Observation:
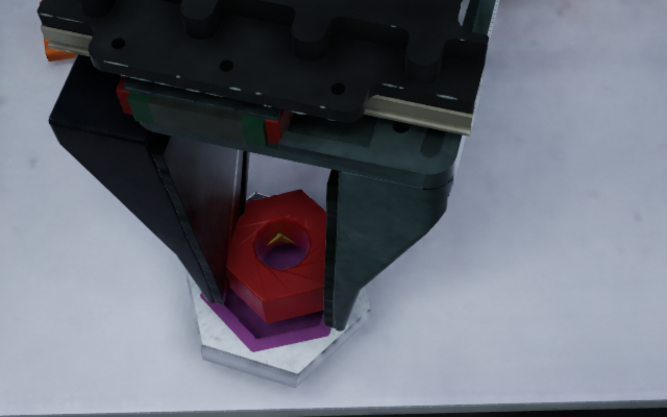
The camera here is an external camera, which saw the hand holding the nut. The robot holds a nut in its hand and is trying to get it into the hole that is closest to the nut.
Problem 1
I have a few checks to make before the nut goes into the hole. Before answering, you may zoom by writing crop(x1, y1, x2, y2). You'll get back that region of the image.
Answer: crop(130, 157, 390, 417)
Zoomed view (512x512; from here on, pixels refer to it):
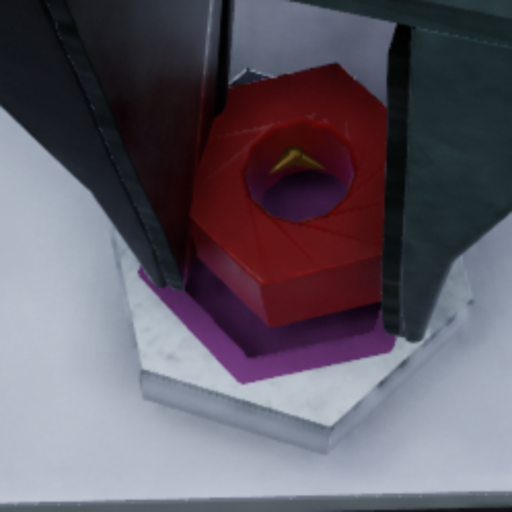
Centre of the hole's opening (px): [287, 242]
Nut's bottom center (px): [307, 218]
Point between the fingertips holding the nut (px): [303, 213]
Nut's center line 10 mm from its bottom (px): [301, 184]
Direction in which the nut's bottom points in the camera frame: [0.04, 0.48, 0.88]
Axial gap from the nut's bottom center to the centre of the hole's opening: 5.5 mm
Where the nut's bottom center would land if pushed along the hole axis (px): [306, 231]
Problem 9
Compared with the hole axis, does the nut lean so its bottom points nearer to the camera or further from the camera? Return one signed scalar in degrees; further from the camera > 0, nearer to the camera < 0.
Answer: -6
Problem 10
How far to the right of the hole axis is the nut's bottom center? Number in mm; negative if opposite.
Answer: 2.3
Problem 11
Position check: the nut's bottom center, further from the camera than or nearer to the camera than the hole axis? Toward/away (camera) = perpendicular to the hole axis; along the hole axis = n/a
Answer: Further
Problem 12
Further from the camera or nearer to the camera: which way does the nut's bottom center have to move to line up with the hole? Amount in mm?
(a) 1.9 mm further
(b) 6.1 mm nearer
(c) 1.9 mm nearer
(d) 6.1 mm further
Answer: c
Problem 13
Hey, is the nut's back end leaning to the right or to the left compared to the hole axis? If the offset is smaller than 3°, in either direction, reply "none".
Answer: Left
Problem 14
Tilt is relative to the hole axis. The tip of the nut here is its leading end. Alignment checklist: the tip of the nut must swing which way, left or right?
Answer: left
